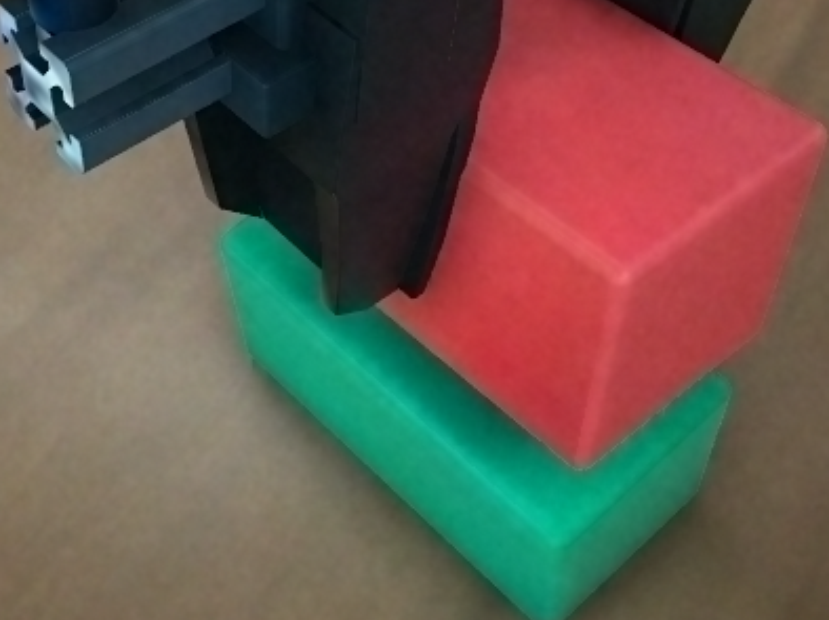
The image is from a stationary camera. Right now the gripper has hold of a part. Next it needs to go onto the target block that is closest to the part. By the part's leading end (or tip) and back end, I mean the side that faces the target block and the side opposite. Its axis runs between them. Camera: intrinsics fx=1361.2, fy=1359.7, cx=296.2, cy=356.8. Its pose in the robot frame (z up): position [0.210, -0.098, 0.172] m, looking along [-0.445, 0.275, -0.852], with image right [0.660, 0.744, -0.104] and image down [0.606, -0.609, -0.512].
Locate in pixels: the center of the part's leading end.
[468, 247]
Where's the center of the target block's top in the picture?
[460, 305]
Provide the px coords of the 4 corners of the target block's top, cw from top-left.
[210, 236], [379, 107], [741, 382], [561, 550]
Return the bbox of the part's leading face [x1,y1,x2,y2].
[207, 69, 764, 481]
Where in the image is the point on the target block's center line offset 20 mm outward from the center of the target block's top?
[460, 207]
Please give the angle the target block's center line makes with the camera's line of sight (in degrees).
33 degrees
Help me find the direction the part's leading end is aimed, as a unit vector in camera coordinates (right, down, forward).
[0.03, 0.64, 0.77]
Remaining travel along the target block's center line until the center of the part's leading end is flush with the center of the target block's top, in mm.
11.9 mm
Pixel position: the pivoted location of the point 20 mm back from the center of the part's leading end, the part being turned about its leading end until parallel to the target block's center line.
[469, 135]
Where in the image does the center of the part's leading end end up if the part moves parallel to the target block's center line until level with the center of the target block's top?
[468, 303]
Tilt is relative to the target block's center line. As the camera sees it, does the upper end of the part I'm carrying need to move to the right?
No
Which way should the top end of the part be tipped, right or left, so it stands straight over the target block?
It should be tipped left.
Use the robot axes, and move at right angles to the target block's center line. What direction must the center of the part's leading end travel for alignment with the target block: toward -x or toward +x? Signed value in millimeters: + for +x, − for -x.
-0.5
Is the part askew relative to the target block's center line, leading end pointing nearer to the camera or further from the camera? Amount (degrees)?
nearer, 9 degrees
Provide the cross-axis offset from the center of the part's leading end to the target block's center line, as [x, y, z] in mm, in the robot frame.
[-0.5, -0.8, 0.0]
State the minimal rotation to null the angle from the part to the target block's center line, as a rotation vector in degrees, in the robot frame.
[9, 4, 0]
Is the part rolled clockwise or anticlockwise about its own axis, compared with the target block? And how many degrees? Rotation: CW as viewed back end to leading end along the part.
clockwise, 1 degree
